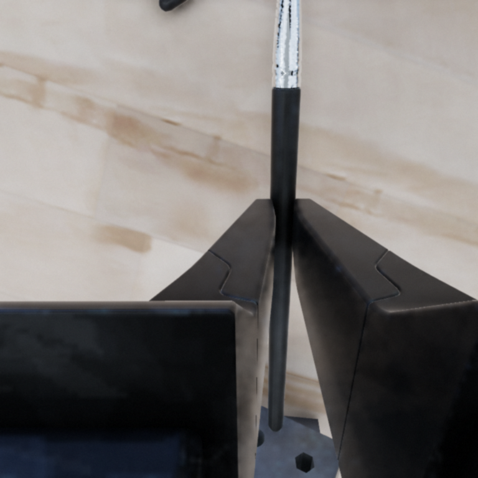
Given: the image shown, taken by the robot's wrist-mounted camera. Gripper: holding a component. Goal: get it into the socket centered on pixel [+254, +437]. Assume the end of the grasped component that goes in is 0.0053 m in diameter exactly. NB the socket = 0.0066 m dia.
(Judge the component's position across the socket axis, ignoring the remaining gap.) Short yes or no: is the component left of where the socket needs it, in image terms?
No
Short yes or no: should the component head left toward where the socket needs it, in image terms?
Yes
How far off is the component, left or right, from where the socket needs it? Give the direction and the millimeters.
7 mm right
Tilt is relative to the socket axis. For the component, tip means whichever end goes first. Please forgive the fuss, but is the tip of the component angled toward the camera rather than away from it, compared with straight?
Yes
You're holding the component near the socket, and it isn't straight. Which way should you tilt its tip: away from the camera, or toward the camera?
away
